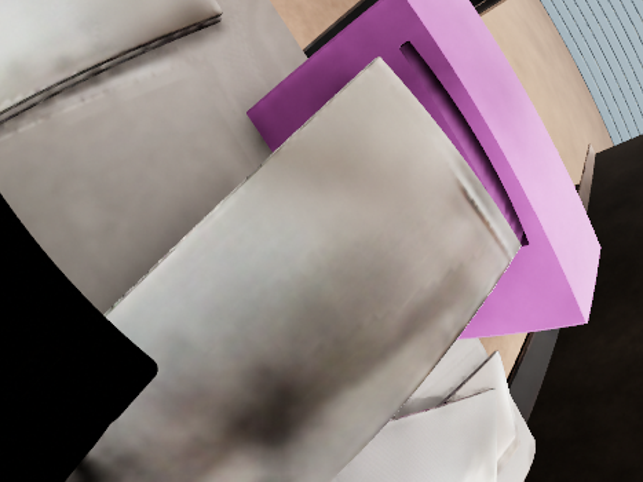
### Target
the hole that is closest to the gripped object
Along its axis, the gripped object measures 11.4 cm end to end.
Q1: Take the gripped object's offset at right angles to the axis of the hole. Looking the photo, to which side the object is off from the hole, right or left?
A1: Left

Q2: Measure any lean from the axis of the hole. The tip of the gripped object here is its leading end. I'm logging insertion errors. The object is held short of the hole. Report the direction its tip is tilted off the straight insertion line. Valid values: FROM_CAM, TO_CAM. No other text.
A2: TO_CAM

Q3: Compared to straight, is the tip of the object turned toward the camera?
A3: Yes

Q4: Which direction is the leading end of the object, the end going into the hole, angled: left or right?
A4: right

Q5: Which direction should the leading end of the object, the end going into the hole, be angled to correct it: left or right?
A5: left

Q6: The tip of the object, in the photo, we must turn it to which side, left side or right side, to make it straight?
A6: left
